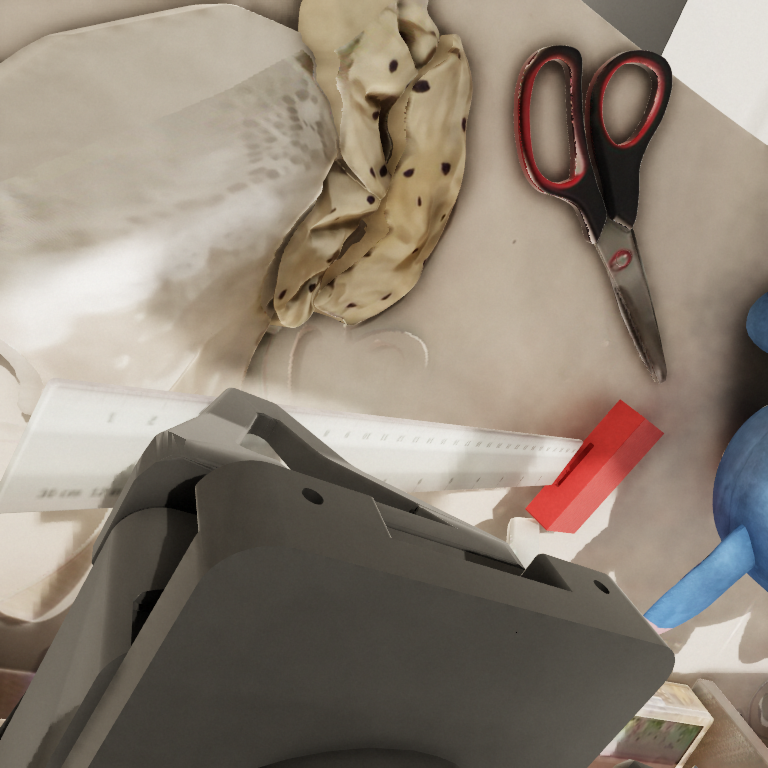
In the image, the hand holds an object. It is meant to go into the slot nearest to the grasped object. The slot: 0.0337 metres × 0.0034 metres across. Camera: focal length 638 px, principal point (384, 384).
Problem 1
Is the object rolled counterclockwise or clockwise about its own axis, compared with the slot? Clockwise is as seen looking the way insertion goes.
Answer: counterclockwise
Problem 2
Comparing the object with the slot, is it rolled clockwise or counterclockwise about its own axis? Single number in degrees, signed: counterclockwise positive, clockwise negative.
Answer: 2
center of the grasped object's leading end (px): (566, 462)
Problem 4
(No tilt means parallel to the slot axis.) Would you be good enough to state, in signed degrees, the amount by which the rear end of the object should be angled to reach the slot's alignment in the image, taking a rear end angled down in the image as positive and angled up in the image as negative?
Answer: -7°
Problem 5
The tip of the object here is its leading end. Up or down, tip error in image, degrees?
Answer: Up 7°
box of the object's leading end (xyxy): [548, 439, 584, 485]
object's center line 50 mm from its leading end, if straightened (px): (535, 450)
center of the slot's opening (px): (574, 465)
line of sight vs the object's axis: 19 degrees
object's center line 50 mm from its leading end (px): (533, 461)
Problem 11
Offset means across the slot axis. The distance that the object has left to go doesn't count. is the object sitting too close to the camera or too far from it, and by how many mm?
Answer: too far from the camera, 2.0 mm
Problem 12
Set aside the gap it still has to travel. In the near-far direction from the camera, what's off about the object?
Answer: It's too far from the camera.
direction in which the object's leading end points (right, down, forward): [0.58, 0.11, 0.81]
